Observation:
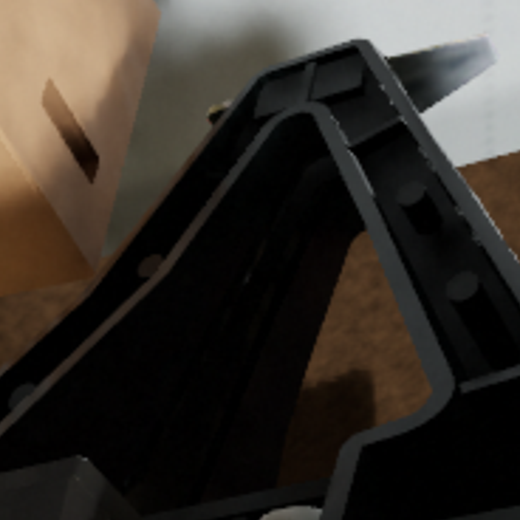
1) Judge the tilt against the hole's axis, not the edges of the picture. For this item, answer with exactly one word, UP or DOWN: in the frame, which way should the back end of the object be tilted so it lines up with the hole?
DOWN

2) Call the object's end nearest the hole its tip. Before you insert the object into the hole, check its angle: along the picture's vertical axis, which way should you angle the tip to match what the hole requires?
Up

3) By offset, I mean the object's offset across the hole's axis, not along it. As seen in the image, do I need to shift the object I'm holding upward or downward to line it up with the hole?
upward
